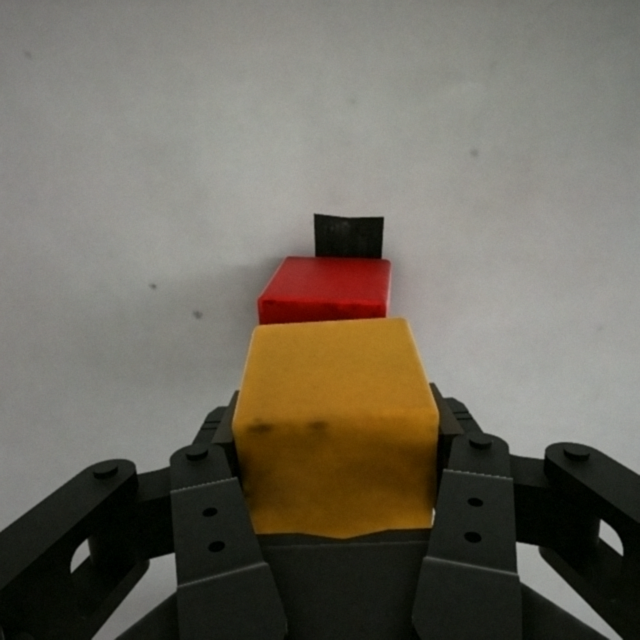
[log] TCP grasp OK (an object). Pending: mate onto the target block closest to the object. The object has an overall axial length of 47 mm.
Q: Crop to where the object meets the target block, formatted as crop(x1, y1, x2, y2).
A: crop(190, 220, 540, 570)
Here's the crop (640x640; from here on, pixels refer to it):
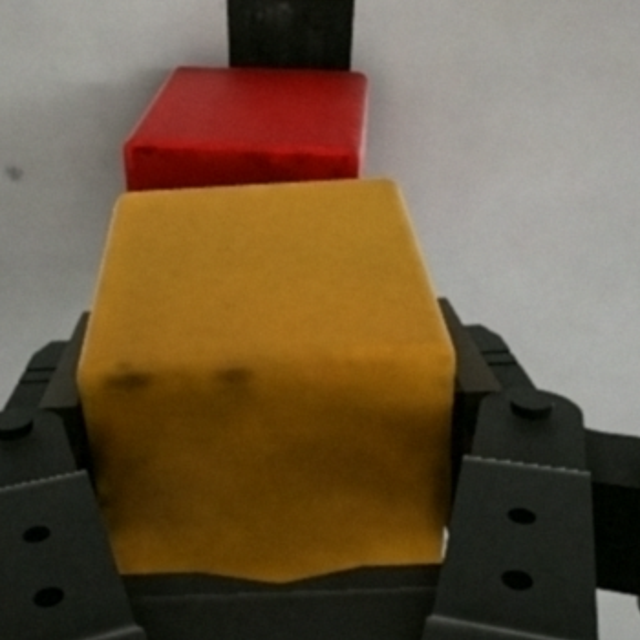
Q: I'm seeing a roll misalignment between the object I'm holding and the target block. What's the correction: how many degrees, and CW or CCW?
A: 2° CW
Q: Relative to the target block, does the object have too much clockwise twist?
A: No.
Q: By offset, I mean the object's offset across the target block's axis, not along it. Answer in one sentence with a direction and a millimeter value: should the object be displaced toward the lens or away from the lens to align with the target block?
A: It should be displaced 6.9 mm away from the lens.
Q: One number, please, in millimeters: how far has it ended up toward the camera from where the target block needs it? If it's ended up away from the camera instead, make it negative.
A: +6.9 mm
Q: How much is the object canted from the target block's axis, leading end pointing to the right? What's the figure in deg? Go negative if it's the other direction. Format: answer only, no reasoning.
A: -10
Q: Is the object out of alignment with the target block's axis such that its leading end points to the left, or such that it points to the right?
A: left
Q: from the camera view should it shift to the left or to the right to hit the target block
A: to the left
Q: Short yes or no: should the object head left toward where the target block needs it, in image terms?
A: Yes
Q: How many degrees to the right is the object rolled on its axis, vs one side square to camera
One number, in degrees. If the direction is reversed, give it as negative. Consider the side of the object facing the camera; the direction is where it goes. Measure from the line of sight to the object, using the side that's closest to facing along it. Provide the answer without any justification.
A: 0
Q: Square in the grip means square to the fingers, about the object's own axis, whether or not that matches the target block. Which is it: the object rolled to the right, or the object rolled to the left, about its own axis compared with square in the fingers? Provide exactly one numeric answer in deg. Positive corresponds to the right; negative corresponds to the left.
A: -1
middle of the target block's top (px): [239, 255]
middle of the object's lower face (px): [262, 296]
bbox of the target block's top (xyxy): [119, 145, 357, 357]
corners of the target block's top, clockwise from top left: [119, 145], [357, 156], [350, 357], [138, 340]
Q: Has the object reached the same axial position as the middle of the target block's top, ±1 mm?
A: no
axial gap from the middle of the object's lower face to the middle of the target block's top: 21.4 mm
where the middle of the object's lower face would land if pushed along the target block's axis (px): [277, 236]
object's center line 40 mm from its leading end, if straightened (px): [222, 455]
